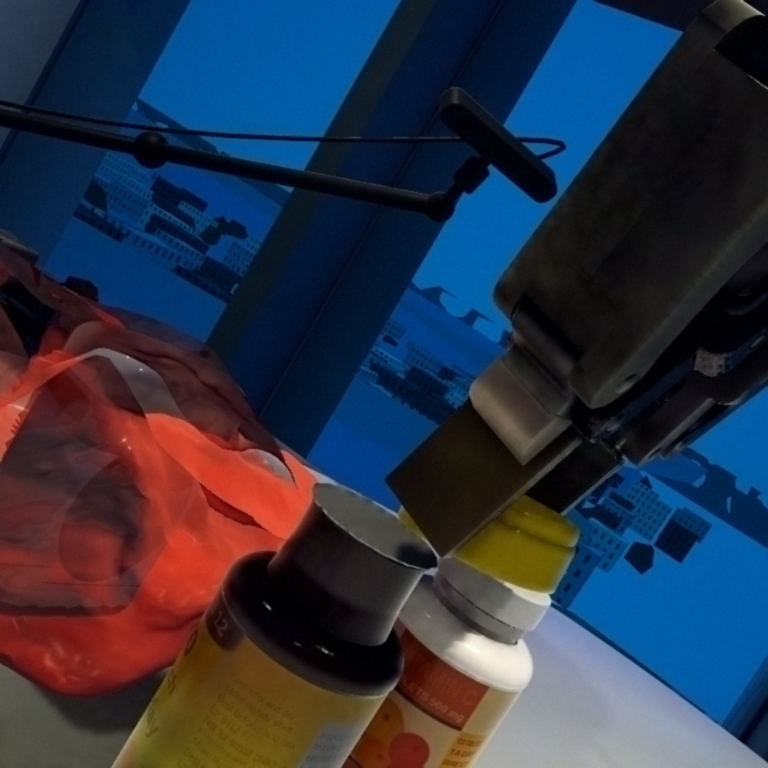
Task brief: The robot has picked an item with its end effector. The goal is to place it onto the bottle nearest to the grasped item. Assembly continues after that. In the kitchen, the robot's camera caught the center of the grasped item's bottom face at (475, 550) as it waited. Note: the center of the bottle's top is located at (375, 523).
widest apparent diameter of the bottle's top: 148 px
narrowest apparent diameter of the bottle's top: 38 px
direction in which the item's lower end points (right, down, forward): [-0.42, 0.91, 0.03]
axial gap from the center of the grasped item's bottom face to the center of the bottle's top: 9.4 mm
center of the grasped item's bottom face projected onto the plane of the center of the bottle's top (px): (453, 583)
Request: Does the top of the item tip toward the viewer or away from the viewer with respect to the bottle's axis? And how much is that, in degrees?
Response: 4° away
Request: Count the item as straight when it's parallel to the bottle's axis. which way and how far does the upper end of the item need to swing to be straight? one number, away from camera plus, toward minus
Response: -4°
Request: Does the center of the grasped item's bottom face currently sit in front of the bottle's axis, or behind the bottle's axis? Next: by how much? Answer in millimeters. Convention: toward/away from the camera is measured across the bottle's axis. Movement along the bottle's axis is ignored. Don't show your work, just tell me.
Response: 5.8 mm in front
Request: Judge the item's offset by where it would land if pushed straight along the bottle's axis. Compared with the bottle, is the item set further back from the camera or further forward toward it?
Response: Further forward
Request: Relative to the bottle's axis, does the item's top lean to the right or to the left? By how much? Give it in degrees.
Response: 7° left
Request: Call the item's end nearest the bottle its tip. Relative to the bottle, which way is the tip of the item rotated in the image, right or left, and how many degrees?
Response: Right, 7 degrees
